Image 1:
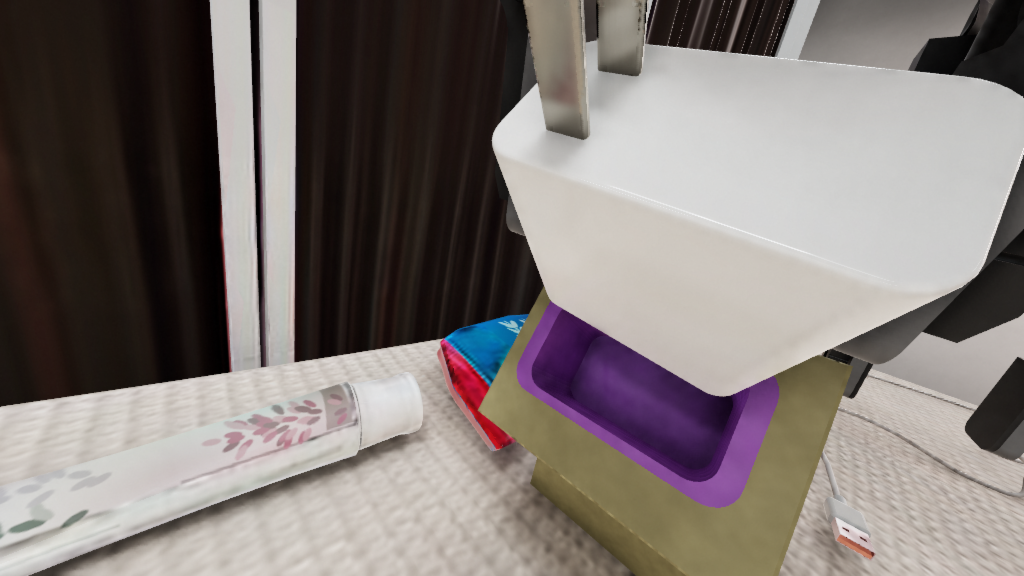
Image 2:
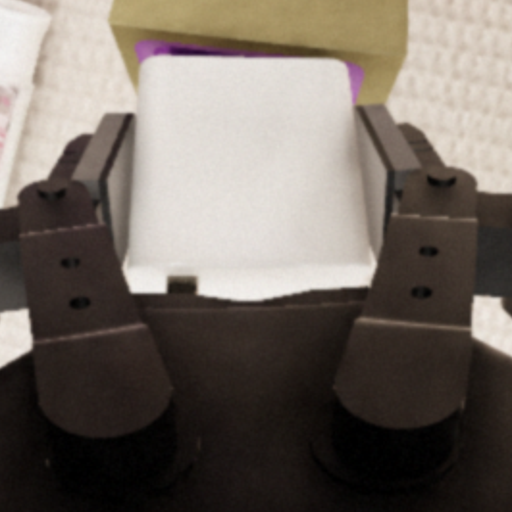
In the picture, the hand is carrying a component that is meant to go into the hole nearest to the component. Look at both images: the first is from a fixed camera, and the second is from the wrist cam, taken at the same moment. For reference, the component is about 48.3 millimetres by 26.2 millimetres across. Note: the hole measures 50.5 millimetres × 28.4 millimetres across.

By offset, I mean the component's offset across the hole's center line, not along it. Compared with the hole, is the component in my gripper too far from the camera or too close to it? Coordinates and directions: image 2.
It's too close to the camera.
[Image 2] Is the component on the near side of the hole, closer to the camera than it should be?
Yes
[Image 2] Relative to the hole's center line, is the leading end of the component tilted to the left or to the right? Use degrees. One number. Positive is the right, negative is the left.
-9
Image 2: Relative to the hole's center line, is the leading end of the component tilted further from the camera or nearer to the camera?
further
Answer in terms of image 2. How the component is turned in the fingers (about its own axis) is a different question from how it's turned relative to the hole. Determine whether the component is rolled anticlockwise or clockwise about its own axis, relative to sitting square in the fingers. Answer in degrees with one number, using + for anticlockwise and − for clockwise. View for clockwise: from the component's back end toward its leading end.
-6
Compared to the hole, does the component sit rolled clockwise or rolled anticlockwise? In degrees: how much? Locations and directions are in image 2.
clockwise, 5 degrees
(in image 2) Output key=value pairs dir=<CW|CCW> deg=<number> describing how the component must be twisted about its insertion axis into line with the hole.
dir=CCW deg=5
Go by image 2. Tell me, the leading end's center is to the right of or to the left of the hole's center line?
left
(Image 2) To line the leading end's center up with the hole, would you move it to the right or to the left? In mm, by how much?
right, 1.4 mm
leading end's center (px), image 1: (648, 300)
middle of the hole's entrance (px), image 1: (623, 376)
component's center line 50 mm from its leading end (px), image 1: (699, 114)
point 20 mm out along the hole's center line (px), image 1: (607, 361)
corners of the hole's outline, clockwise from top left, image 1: (567, 298), (757, 373), (708, 494), (524, 379)
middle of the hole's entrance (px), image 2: (248, 78)
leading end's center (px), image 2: (242, 86)
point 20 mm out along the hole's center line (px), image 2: (238, 147)
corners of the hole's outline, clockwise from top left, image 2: (150, 43), (347, 66), (336, 108), (163, 87)
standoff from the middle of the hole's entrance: 10.7 mm
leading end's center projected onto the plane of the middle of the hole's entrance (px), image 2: (248, 47)
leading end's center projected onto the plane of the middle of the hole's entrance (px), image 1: (653, 314)
